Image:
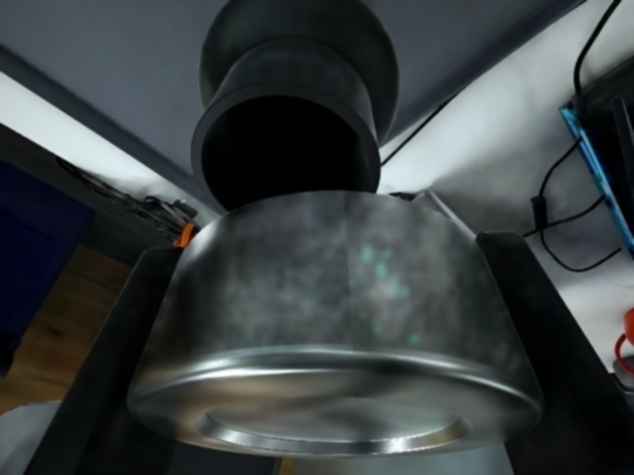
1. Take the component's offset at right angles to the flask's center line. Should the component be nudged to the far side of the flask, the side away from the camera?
No

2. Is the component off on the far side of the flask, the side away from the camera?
Yes

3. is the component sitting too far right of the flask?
yes

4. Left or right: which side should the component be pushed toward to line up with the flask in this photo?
left

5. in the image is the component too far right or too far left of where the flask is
too far right
